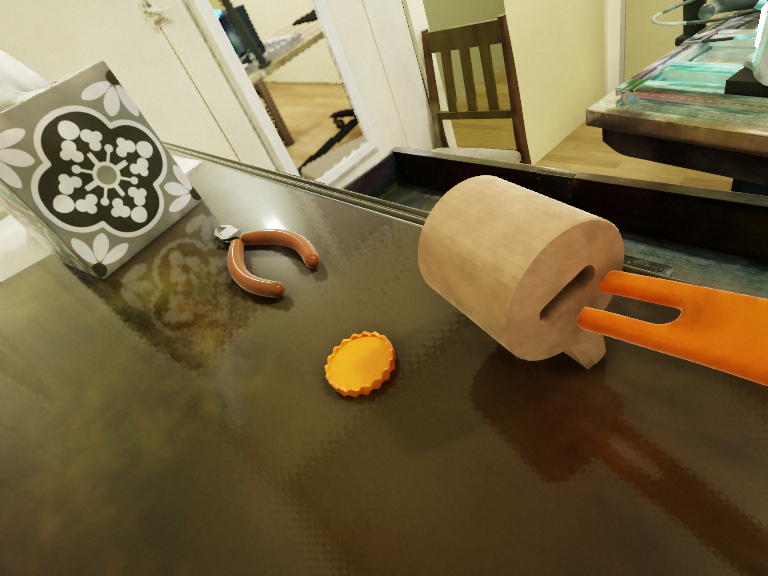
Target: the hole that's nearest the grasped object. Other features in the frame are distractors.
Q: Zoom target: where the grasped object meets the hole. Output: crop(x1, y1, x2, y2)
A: crop(480, 210, 760, 490)
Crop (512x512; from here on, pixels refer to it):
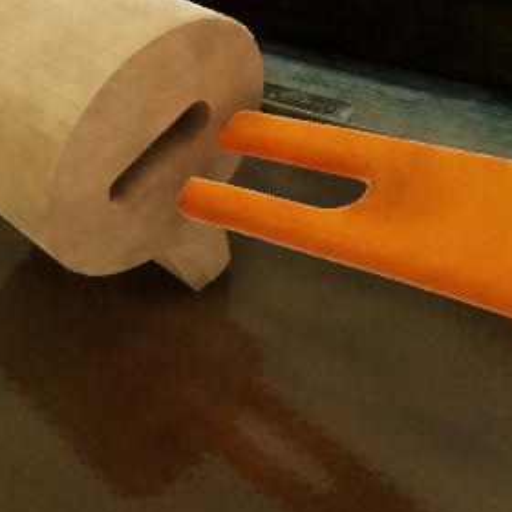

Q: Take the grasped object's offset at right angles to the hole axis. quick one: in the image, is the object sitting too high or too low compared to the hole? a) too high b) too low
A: a

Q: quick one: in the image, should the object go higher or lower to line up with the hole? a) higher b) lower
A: b

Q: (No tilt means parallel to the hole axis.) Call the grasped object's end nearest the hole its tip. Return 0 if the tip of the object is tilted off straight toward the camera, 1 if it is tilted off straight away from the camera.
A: 1

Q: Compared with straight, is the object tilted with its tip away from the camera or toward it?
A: It's tilted with its tip away from the camera.

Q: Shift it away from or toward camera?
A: Toward

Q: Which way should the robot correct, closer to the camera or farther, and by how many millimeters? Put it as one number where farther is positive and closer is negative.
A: -7 mm

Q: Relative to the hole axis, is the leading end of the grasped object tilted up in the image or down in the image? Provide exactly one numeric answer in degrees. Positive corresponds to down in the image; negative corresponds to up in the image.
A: 13.9

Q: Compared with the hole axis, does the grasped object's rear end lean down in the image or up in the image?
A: Up

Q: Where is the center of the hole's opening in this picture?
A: x=160, y=155

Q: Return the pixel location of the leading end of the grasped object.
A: x=207, y=161

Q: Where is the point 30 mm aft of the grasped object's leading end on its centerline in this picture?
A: x=409, y=210

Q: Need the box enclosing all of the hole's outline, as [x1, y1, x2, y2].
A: [108, 100, 209, 208]

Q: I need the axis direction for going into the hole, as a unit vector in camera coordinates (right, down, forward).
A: [-0.47, -0.45, 0.76]

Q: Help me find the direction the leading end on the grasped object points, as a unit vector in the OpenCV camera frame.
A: [-0.48, -0.19, 0.86]

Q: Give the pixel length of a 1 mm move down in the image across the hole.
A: 6.3

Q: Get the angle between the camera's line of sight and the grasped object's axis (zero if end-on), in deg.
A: 55.7 degrees

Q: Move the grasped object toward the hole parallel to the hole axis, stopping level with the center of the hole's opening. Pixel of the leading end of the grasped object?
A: x=190, y=152

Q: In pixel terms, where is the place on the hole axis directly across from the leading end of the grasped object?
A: x=177, y=165

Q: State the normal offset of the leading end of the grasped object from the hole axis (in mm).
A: 8 mm
